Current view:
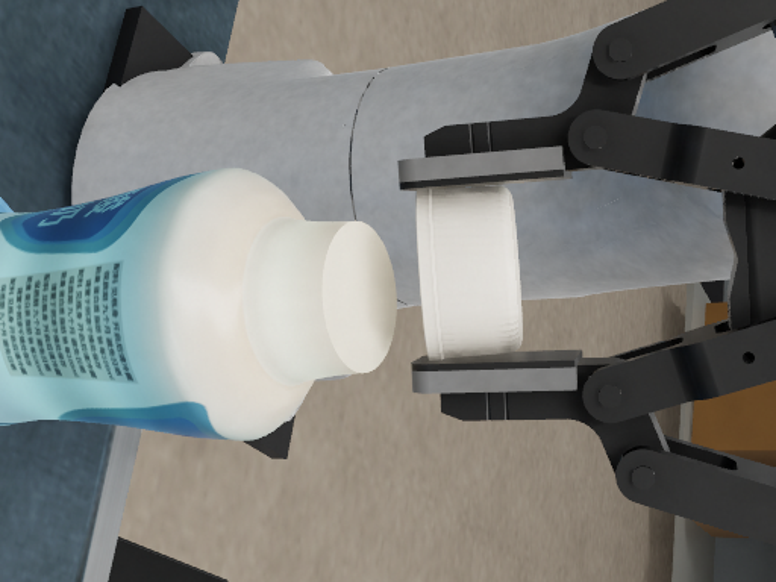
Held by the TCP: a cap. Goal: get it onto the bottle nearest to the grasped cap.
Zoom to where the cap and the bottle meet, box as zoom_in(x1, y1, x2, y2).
zoom_in(260, 80, 580, 400)
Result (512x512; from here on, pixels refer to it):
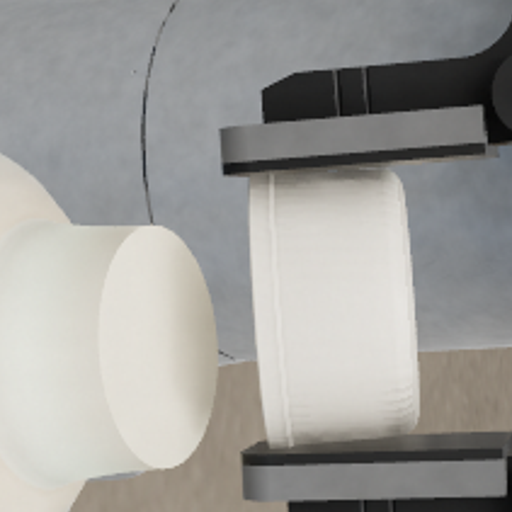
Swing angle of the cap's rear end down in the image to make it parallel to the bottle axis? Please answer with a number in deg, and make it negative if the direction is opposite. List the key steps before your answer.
Leading end at (260, 311)
20 mm back along its center line: (398, 301)
If it were straight, that would be at (387, 303)
The difference has a component of 1.2 px up in the image
At about 7.02 px/mm, that's 1.2 / 7.02 = 0.2 mm
Its rear end leans asin(0.2 / 20) = 1° that way, so its leading end points down in the image
=> 1
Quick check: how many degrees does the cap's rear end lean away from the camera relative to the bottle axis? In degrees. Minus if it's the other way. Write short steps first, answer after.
If it were straight, the cap would be seen about 64° from end-on
It's seen about 87° from end-on
Its rear end leans 87 - 64 = 23° away from the camera, so its leading end points towards the camera
=> 23
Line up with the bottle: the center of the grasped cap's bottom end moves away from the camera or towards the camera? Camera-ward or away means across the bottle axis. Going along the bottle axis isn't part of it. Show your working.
Leading end at (260, 311), bottle at (161, 346)
Gap along the axis ≈ 9.5 mm
Pushed straight on, it lands at (202, 315)
Its miss has a component of 42.8 px away from the camera
Scale that way ≈ 3.3 px/mm
Offset = 42.8 / 3.3 = 13.0 mm
=> towards
